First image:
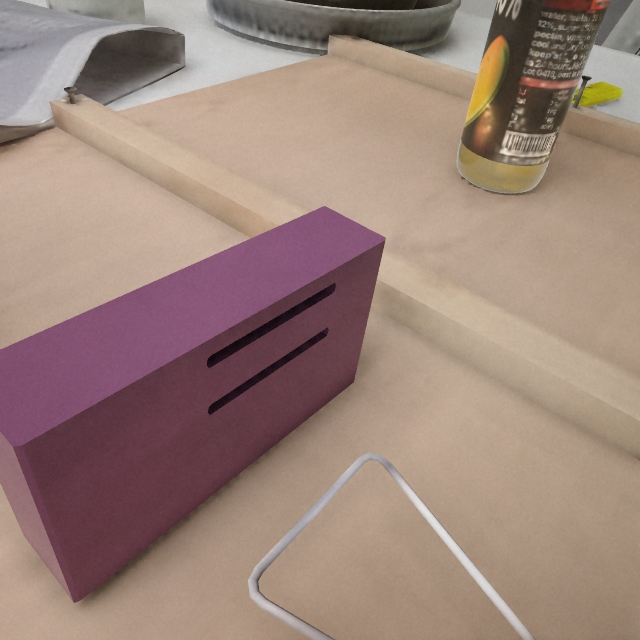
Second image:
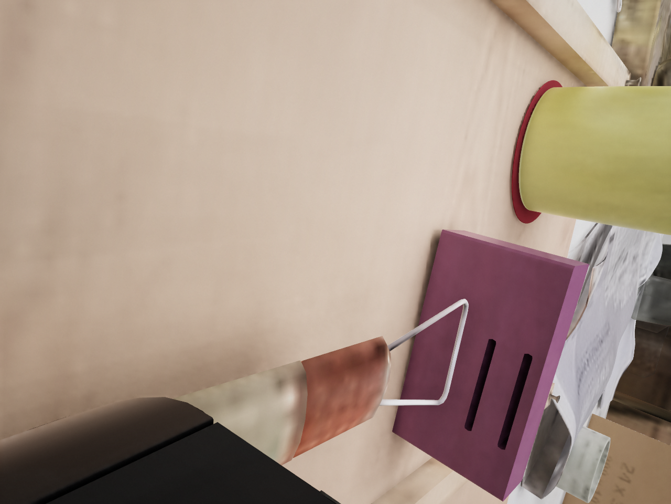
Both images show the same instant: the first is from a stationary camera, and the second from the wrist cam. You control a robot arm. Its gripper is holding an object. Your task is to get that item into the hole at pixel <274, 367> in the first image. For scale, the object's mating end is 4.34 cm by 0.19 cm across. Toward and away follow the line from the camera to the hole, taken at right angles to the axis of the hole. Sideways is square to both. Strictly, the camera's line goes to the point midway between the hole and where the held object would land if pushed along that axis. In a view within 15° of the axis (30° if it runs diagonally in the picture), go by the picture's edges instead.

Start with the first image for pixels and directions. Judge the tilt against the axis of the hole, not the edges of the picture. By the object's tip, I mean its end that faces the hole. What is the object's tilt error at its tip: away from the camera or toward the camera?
The tip is off by 3° toward the camera.

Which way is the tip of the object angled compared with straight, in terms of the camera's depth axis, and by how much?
Toward the camera, 3°

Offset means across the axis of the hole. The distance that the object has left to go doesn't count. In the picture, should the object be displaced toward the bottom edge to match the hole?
No

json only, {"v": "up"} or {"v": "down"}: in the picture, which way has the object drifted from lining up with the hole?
{"v": "down"}

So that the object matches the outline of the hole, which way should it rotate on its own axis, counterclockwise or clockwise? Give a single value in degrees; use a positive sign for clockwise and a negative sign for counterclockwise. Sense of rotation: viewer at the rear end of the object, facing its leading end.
1

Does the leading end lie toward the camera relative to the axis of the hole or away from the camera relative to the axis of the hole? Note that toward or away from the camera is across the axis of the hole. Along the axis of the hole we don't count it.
toward

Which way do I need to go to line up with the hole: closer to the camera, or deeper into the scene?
Deeper into the scene.
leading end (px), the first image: (310, 507)
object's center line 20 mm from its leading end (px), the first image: (388, 570)
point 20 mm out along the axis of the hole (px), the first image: (330, 409)
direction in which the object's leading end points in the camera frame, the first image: [-0.77, -0.48, 0.41]
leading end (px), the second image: (457, 350)
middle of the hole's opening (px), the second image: (479, 385)
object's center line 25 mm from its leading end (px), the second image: (422, 365)
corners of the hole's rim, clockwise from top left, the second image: (489, 337), (496, 340), (471, 432), (463, 428)
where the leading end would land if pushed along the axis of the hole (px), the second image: (492, 337)
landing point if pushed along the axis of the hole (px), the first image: (205, 415)

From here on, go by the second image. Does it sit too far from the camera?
No.

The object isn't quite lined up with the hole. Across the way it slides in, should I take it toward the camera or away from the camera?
away

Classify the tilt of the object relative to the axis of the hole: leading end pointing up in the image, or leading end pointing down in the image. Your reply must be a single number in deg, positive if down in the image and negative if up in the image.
-1
